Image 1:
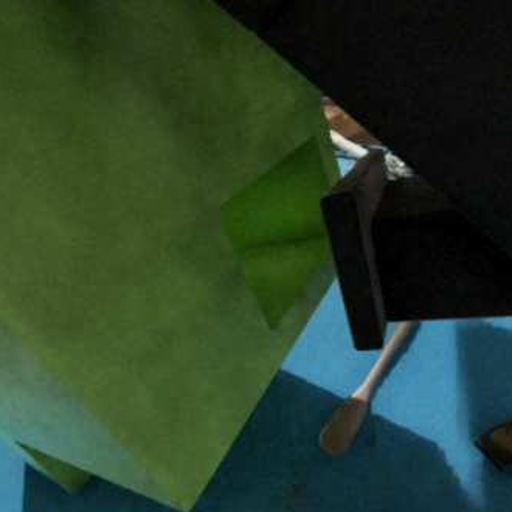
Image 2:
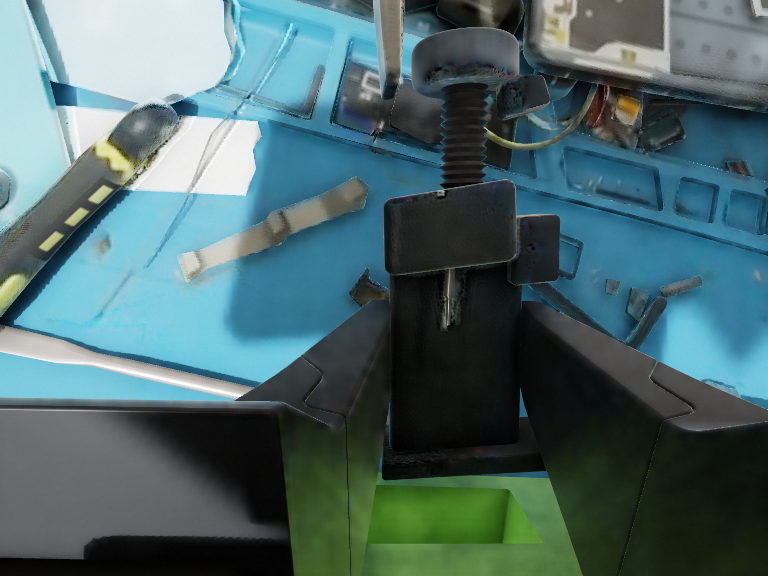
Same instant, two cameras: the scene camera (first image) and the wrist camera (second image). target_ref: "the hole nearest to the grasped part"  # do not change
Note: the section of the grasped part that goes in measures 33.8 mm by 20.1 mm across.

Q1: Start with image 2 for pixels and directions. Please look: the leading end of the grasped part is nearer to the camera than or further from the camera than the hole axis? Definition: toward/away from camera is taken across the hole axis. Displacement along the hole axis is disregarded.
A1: further
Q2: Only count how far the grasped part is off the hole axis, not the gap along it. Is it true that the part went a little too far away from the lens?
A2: Yes
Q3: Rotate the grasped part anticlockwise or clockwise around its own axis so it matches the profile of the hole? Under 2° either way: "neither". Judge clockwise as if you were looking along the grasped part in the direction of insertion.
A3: anticlockwise
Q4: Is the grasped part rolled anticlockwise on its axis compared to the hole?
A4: no
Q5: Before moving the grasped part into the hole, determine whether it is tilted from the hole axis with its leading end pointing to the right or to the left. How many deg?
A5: 8.1° right
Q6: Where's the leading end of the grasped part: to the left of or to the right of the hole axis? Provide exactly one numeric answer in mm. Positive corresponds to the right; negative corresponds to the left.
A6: 2
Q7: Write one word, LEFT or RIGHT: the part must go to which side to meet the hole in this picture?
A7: LEFT
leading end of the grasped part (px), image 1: (359, 234)
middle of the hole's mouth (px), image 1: (296, 222)
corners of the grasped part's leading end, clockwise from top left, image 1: (312, 189), (365, 151), (383, 255), (351, 353)
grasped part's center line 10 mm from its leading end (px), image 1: (430, 221)
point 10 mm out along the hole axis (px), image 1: (350, 212)
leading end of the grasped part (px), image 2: (463, 454)
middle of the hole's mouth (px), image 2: (446, 513)
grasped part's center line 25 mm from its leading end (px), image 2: (460, 338)
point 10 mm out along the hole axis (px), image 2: (451, 468)
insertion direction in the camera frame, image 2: [-0.10, 0.98, 0.15]
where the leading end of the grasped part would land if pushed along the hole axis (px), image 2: (456, 506)
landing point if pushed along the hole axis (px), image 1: (294, 243)
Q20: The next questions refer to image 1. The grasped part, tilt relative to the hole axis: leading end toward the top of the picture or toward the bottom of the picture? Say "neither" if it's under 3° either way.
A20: neither
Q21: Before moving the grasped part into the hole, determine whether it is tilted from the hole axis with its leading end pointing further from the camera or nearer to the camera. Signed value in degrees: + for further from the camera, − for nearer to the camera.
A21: -8.0
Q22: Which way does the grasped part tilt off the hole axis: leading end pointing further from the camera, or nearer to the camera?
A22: nearer
